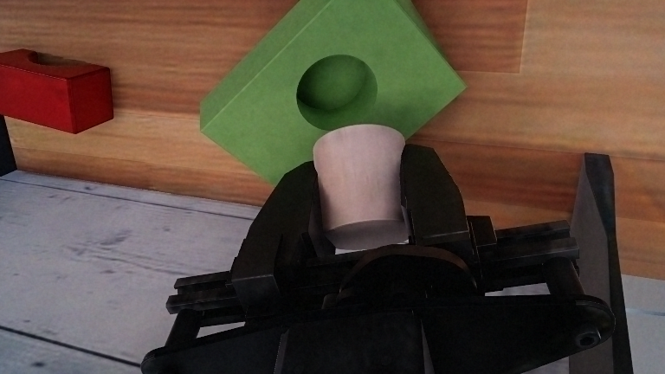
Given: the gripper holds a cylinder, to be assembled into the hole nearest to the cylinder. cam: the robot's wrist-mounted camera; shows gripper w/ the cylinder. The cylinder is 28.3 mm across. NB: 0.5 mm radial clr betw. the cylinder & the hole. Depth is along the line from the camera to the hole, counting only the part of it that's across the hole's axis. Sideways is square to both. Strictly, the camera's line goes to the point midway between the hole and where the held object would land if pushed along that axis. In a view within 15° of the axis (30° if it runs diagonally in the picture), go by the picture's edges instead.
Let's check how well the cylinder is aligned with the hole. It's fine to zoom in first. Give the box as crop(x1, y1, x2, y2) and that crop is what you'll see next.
crop(240, 0, 550, 310)
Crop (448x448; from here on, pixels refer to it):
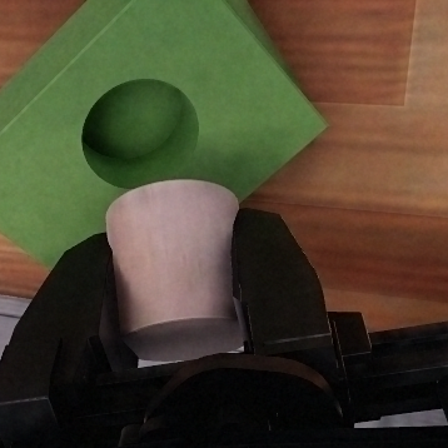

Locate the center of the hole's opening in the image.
[140, 136]

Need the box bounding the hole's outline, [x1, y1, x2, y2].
[81, 78, 198, 189]

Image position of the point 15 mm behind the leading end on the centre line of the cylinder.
[179, 275]

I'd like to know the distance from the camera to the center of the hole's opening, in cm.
19.3 cm

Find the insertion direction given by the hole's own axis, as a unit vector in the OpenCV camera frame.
[-0.20, -0.56, 0.80]

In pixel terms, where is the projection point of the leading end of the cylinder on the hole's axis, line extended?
[171, 200]

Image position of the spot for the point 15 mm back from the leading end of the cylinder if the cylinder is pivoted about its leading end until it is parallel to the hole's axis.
[189, 248]

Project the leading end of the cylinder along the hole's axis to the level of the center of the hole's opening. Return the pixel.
[141, 146]

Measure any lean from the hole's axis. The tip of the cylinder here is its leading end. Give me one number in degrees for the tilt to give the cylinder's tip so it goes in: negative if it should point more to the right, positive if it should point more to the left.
+17°

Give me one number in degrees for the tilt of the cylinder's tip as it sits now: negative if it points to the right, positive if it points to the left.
-17°

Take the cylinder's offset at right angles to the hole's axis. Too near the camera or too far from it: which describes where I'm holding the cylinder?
Too far from it.

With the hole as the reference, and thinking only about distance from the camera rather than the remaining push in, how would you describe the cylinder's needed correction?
Closer to the camera

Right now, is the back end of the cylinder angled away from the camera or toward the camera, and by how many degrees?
Away from the camera, 29 degrees

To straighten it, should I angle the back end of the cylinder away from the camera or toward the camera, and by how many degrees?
Toward the camera, 29 degrees
